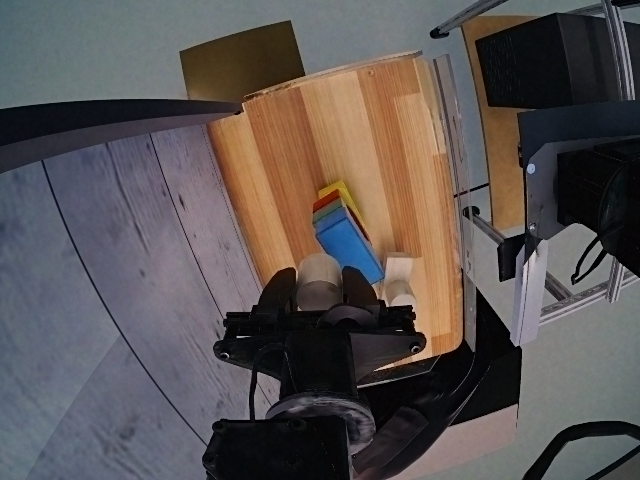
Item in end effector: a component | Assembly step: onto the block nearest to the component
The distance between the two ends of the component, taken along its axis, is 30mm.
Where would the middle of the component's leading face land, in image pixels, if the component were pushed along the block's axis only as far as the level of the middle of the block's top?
[319, 252]

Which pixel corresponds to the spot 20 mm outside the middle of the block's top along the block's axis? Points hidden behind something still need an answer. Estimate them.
[353, 270]

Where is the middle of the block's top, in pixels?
[351, 258]

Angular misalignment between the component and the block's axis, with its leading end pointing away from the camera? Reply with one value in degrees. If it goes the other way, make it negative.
-6

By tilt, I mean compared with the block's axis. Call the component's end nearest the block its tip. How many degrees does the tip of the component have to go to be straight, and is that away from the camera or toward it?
6°, away from the camera

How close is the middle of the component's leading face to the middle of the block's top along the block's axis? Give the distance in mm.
28.4 mm

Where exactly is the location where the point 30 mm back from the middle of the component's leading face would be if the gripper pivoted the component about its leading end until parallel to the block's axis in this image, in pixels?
[319, 294]

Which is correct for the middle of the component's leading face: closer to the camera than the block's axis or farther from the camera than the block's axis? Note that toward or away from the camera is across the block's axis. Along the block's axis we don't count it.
closer

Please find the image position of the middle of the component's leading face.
[319, 270]

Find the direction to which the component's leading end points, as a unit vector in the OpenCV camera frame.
[0.00, -0.48, 0.88]
